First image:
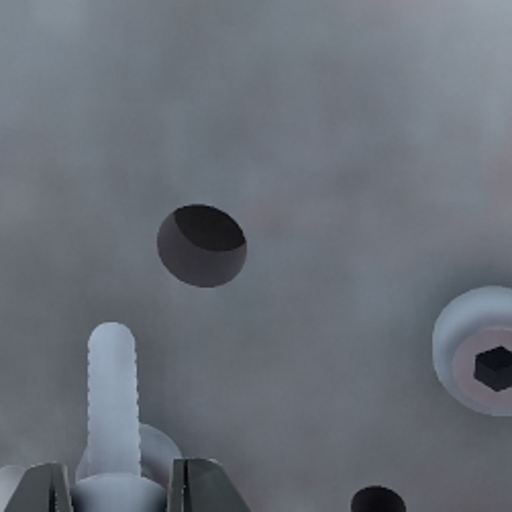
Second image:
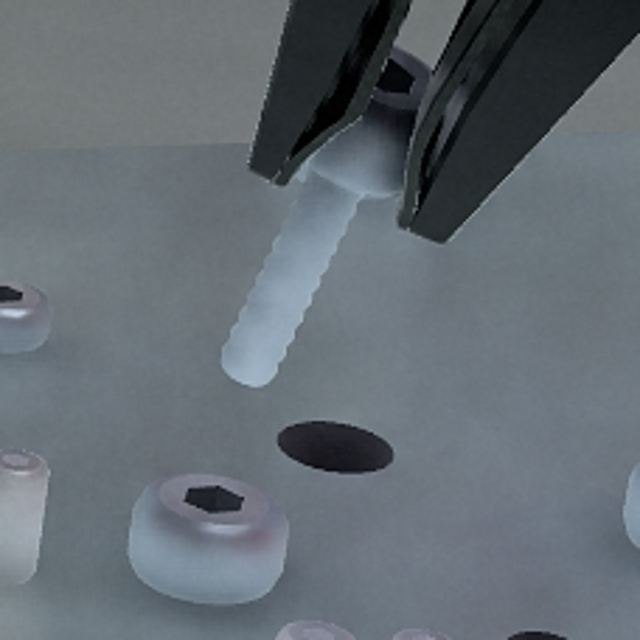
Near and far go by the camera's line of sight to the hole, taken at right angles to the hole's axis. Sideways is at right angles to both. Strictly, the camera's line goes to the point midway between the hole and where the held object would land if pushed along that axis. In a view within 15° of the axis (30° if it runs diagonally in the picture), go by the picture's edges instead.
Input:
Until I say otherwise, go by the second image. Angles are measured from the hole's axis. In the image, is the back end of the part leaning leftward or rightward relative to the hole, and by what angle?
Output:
Rightward, 14°

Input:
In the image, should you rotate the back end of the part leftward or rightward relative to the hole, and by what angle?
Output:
Leftward, 14°

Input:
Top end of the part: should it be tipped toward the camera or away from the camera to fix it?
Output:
away

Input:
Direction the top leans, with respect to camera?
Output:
Toward the camera.

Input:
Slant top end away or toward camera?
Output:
away

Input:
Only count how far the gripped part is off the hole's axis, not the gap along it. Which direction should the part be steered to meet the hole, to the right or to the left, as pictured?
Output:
It should be steered to the right.

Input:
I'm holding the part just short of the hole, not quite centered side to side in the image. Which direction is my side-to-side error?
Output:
Leftward.

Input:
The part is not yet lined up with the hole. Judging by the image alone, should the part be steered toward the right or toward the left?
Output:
Toward the right

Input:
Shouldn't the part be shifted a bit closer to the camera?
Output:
No
